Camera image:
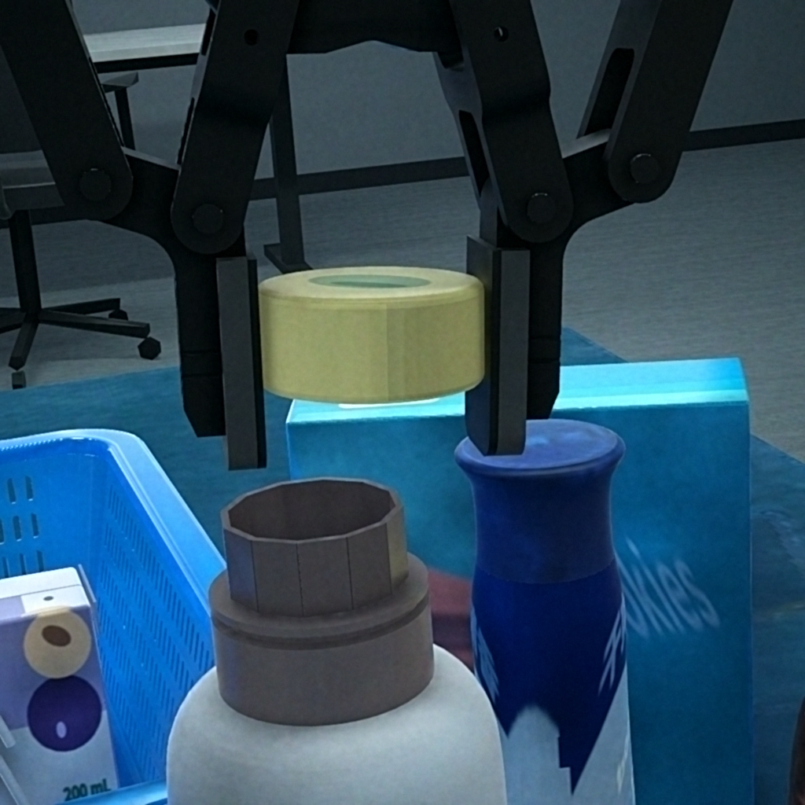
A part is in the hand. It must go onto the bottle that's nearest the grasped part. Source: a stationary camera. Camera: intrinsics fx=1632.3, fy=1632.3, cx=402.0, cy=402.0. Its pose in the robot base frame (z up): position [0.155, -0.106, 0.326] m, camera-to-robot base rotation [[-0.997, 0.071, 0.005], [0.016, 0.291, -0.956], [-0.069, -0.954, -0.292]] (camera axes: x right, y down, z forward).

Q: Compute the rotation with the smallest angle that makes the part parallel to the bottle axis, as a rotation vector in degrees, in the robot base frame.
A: [-4, 3, 0]
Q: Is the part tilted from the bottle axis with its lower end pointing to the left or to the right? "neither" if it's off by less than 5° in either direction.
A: neither
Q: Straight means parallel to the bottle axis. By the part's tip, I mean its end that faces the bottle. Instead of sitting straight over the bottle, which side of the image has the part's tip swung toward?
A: Left
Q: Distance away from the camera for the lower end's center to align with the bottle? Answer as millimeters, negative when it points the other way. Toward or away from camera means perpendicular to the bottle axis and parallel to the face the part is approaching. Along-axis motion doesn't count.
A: 8.1
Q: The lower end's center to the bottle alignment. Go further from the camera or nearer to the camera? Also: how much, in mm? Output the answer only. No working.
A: 8.1 mm further
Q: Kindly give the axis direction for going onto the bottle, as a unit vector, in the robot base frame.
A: [0.00, 0.00, -1.00]
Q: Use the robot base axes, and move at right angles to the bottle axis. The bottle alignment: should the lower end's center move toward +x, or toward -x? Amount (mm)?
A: 13.3 mm +x
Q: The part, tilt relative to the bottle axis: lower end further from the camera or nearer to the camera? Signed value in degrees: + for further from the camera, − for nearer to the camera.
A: -4
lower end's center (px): (371, 381)
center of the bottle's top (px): (310, 508)
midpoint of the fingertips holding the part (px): (370, 420)
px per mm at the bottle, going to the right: 5.4
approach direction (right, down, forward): [0.07, 0.95, 0.29]
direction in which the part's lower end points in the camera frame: [0.02, 0.98, 0.22]
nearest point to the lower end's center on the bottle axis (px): (298, 375)
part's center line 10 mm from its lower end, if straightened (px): (367, 327)
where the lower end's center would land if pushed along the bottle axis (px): (382, 517)
